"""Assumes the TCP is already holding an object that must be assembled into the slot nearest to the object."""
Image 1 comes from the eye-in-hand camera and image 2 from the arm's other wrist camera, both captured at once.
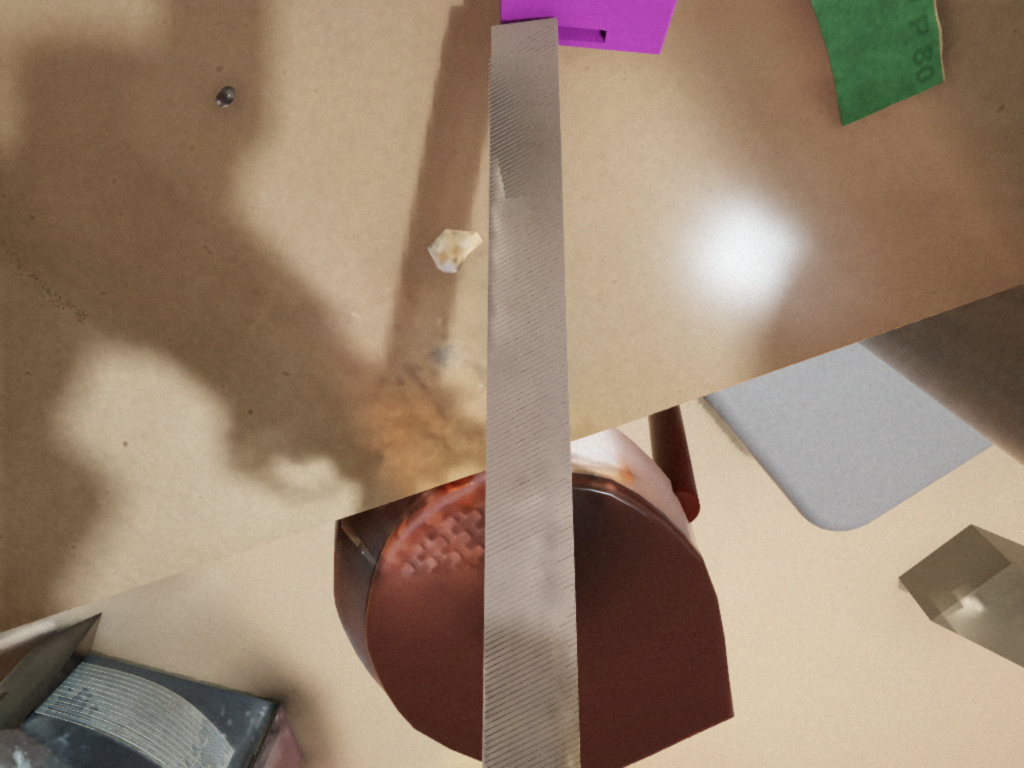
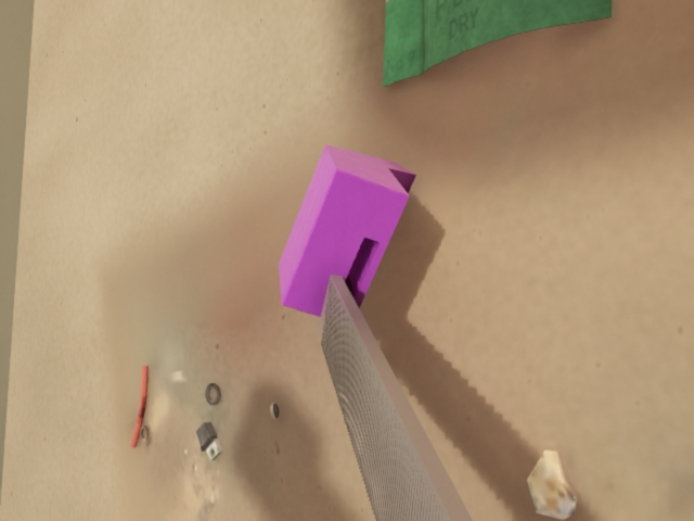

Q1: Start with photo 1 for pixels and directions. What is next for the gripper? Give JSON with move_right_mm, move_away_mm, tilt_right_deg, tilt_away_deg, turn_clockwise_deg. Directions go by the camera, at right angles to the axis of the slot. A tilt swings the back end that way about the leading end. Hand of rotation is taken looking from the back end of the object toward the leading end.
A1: {"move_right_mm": 13.9, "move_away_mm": 5.7, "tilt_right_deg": -5, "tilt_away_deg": -1, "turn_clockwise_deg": 7}
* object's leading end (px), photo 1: (524, 24)
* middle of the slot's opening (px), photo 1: (569, 33)
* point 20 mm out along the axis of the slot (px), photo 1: (564, 90)
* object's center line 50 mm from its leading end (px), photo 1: (524, 177)
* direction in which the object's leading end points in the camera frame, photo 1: [0.00, -0.98, 0.20]
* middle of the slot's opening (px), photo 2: (359, 268)
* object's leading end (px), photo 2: (329, 302)
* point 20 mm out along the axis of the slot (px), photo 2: (368, 293)
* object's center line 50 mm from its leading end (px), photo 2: (357, 368)
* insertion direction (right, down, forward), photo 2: [-0.13, -0.37, 0.92]
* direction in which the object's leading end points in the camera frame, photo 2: [-0.18, -0.30, 0.94]
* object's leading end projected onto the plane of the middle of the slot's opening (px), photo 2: (328, 298)
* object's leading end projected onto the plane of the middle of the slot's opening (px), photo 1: (525, 16)
